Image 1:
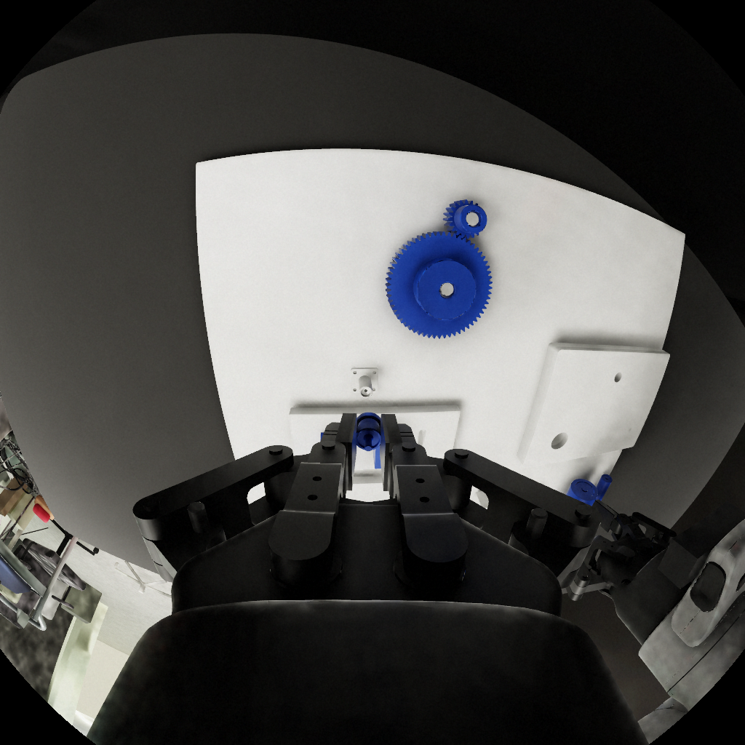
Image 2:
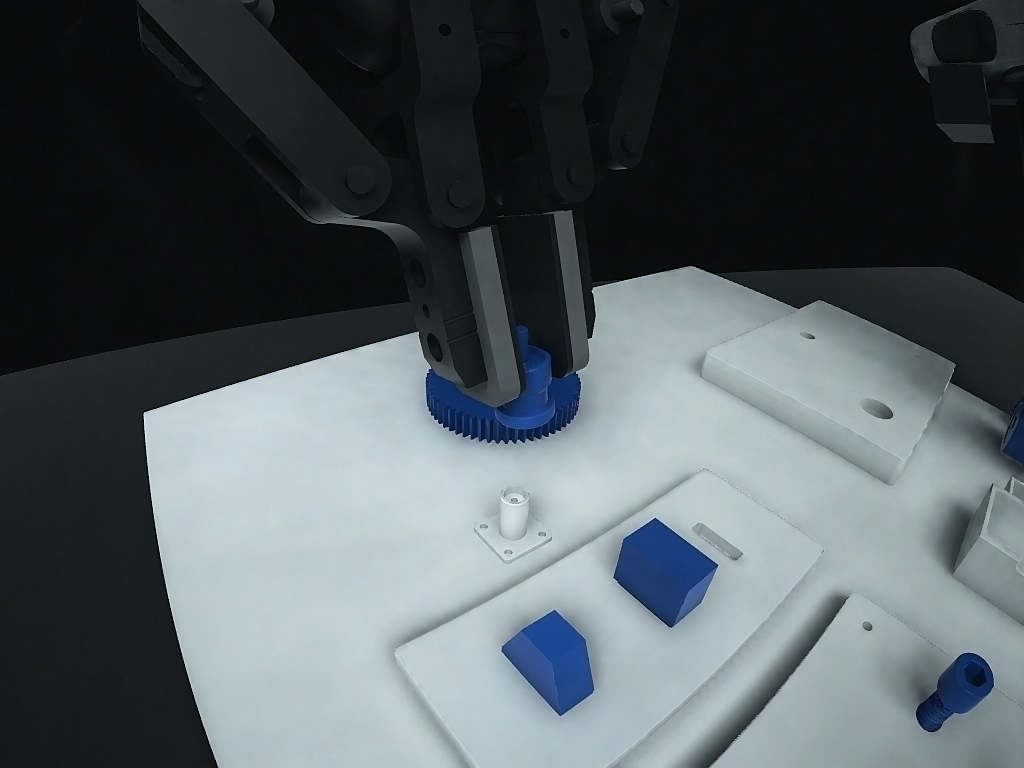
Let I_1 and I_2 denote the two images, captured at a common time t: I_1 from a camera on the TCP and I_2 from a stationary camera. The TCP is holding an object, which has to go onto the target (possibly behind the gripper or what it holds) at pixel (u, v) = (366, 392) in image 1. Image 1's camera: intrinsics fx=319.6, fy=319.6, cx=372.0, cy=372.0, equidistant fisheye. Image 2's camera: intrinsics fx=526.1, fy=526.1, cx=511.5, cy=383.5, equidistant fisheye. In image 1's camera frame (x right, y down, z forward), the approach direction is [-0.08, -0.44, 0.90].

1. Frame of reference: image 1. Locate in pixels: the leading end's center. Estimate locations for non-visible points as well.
[368, 423]
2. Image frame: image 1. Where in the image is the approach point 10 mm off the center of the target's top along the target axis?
[367, 401]
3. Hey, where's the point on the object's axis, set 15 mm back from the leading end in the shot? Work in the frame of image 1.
[368, 439]
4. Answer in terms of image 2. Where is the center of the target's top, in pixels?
[514, 494]
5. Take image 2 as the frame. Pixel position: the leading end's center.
[524, 413]
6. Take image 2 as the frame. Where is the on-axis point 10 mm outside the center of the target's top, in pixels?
[516, 467]
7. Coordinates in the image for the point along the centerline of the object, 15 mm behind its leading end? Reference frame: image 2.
[521, 358]
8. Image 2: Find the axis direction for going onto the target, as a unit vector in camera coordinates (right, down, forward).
[-0.04, 0.86, 0.51]
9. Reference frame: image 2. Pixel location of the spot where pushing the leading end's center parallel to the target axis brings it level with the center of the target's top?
[519, 500]
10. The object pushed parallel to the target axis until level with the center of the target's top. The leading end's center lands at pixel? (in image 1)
[365, 396]
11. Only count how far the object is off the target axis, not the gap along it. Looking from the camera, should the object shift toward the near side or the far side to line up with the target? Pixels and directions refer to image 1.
Near side
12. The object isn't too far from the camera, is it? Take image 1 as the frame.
Yes, it is.
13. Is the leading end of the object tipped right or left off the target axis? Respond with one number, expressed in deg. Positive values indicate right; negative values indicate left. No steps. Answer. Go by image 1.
4
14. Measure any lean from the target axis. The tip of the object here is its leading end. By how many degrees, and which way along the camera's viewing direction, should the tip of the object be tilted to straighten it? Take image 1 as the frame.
4° toward the camera
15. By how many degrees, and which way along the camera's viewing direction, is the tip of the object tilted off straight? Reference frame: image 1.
4° away from the camera
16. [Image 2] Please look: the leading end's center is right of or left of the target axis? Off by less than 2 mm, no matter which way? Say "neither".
neither
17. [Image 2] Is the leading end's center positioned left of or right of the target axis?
Right
